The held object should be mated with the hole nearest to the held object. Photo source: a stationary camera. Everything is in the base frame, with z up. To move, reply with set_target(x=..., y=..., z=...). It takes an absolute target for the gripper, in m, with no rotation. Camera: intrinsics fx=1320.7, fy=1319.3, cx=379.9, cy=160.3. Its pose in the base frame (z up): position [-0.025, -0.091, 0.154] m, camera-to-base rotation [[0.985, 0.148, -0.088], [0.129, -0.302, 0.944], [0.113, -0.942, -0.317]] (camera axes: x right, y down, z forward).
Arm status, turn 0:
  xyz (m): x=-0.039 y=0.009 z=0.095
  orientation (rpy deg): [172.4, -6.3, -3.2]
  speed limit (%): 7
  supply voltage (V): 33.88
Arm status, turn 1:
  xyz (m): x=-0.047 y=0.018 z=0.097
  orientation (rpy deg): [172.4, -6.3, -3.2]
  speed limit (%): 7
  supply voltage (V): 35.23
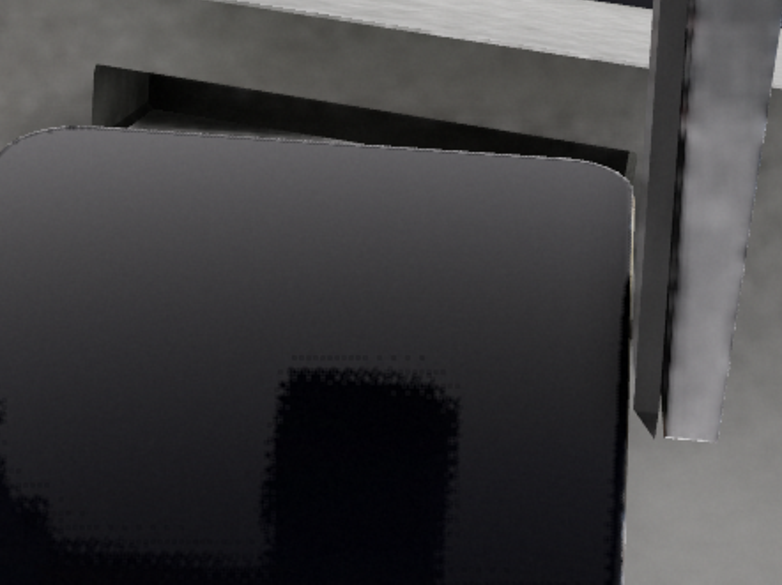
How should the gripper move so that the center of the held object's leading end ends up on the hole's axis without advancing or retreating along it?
set_target(x=-0.047, y=0.018, z=0.095)
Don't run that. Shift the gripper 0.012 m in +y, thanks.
set_target(x=-0.047, y=0.030, z=0.097)
